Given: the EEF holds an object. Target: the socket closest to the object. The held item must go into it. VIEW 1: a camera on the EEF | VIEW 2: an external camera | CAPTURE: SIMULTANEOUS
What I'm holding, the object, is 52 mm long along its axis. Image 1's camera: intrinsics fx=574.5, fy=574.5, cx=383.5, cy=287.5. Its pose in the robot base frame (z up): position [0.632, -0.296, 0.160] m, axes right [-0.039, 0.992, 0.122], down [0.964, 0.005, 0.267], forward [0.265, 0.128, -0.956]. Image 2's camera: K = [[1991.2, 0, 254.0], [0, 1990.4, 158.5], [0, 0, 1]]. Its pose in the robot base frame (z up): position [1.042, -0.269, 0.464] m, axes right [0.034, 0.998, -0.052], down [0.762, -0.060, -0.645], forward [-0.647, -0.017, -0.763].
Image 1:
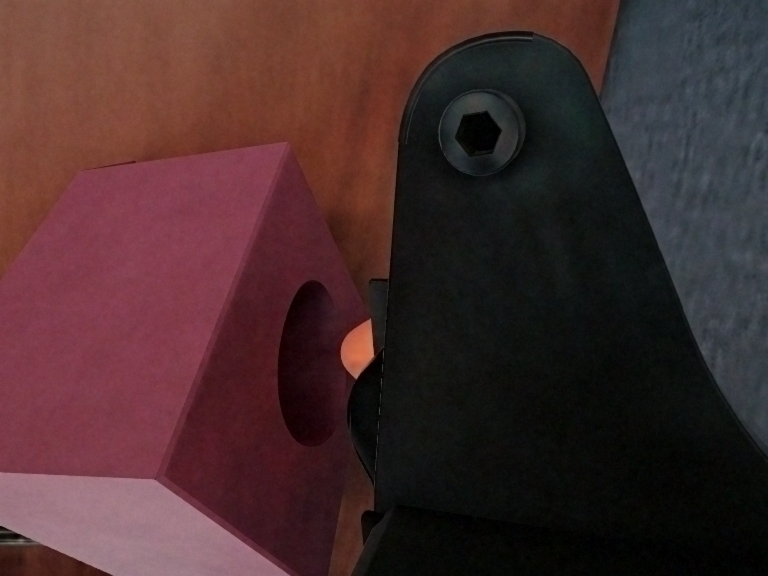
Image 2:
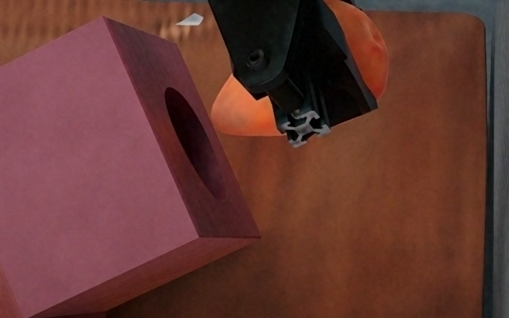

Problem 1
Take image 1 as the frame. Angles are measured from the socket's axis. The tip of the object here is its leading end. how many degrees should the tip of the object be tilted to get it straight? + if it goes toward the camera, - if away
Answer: +5°
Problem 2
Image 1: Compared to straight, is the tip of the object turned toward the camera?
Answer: No
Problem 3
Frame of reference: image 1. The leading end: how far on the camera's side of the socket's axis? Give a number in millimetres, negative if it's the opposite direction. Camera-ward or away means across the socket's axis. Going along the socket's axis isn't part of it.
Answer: 2
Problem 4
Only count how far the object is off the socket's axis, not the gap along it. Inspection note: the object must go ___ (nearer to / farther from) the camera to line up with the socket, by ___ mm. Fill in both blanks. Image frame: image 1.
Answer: Farther from, 2 mm
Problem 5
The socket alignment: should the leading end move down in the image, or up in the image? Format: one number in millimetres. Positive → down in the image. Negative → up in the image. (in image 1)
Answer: 3
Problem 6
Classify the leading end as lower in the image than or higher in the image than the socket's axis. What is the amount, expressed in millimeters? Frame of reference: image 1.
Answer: higher, 3 mm
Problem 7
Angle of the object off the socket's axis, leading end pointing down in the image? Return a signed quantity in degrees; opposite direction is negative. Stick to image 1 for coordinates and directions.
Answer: -5
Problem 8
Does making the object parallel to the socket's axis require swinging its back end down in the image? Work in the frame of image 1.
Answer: no
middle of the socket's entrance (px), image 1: (316, 365)
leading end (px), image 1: (343, 350)
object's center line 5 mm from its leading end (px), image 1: (365, 352)
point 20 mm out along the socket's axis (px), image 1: (407, 363)
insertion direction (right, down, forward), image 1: [-0.96, 0.06, 0.28]
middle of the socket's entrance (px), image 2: (195, 142)
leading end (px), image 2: (214, 123)
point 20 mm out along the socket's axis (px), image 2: (259, 112)
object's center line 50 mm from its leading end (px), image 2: (368, 39)
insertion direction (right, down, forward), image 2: [-0.89, 0.42, 0.19]
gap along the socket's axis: 7 mm
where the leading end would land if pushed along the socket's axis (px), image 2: (192, 133)
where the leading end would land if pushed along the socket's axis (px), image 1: (313, 351)
